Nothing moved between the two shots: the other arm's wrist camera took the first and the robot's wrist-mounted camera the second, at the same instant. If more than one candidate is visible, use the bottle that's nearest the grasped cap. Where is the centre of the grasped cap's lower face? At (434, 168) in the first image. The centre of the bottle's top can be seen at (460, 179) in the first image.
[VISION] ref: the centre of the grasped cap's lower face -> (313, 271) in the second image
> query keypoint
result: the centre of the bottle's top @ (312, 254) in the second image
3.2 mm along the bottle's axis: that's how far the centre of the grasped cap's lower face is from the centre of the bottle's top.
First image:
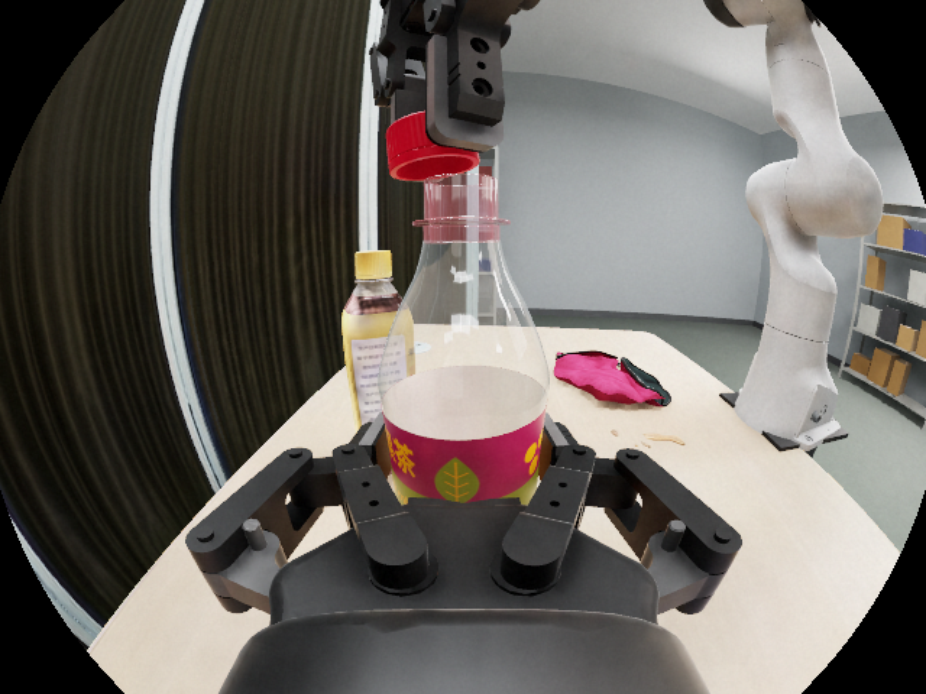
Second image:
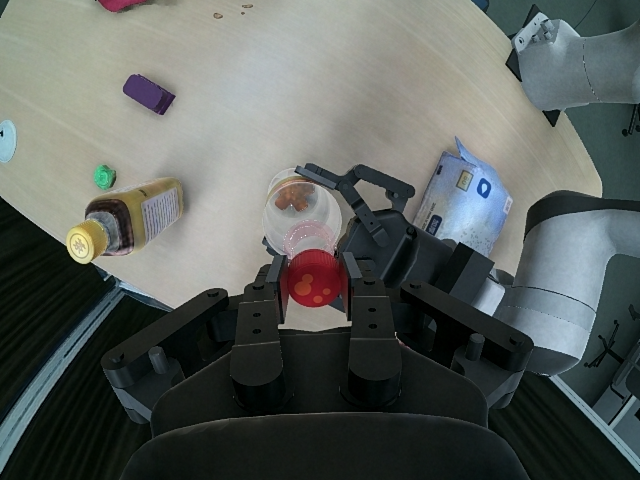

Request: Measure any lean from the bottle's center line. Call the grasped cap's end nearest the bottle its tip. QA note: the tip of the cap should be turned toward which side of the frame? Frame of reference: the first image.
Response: Left
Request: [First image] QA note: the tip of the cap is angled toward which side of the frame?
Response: Right
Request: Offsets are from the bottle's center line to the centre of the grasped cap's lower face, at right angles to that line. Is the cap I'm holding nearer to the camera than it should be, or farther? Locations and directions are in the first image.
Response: It's nearer than it should be.
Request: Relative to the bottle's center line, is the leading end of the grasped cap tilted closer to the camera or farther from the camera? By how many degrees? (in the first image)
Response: Closer, 3.4 degrees
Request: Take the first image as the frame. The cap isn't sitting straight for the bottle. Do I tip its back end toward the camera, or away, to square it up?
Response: Toward
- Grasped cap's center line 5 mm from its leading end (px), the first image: (432, 154)
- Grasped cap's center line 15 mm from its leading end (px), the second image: (314, 286)
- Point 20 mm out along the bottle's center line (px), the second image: (317, 268)
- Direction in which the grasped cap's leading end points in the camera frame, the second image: [-0.05, -0.40, 0.91]
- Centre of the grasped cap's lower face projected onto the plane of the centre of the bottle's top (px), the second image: (313, 269)
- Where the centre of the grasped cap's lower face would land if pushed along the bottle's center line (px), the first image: (434, 177)
